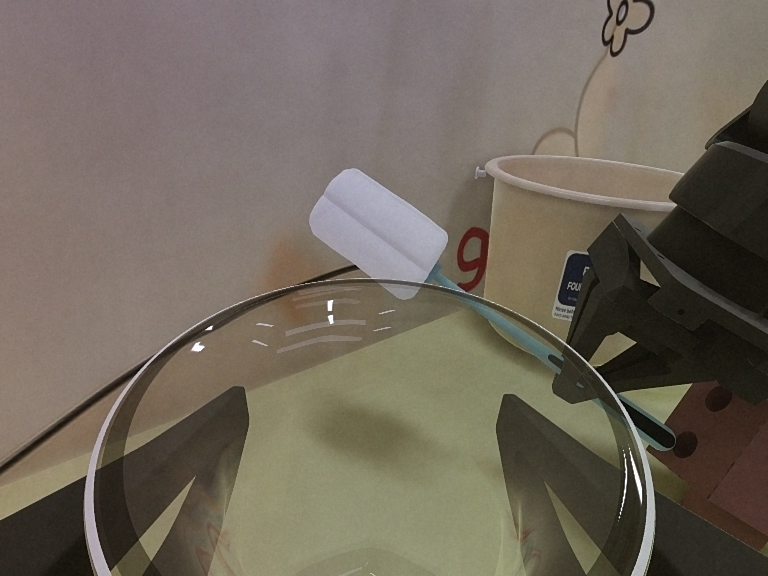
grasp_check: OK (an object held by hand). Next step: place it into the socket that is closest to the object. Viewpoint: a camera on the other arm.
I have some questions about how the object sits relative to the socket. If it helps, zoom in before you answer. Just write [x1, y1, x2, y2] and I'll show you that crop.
[600, 390, 720, 510]
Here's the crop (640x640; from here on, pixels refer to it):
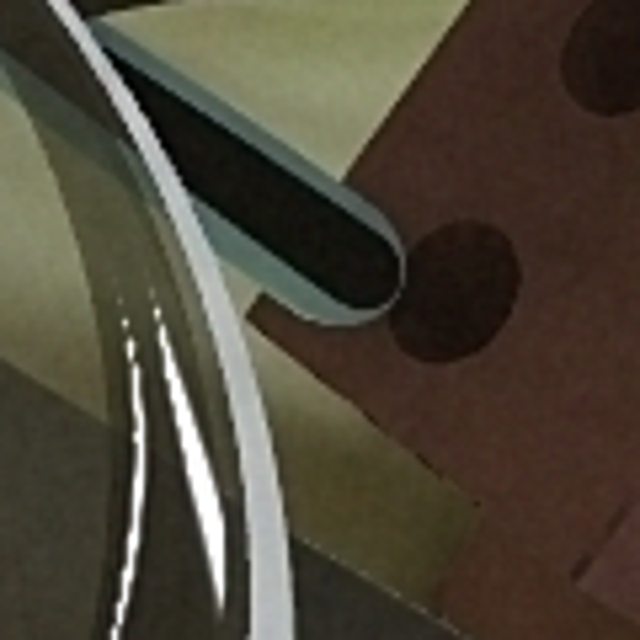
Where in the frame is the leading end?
(378, 291)
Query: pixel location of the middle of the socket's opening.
(452, 291)
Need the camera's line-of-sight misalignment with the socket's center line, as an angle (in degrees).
50°
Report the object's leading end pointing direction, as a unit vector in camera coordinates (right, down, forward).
[0.81, 0.58, 0.00]
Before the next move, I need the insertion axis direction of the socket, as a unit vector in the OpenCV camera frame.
[0.85, 0.52, -0.03]
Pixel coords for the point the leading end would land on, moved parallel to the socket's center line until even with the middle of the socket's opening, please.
(438, 328)
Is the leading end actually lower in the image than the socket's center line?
yes
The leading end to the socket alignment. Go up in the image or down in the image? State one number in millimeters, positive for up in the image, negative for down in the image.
4.4
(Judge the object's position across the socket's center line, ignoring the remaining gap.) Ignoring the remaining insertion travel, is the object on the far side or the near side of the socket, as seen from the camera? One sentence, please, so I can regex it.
It is on the near side.
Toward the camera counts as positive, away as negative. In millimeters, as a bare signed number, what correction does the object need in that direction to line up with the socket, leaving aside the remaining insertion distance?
-1.2
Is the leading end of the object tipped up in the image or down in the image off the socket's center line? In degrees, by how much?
down, 4°
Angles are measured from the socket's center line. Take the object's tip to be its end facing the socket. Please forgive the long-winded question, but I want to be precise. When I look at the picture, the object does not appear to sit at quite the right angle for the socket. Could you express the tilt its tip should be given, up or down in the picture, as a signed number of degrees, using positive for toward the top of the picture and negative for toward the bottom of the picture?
+4°
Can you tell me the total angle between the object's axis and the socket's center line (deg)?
5°
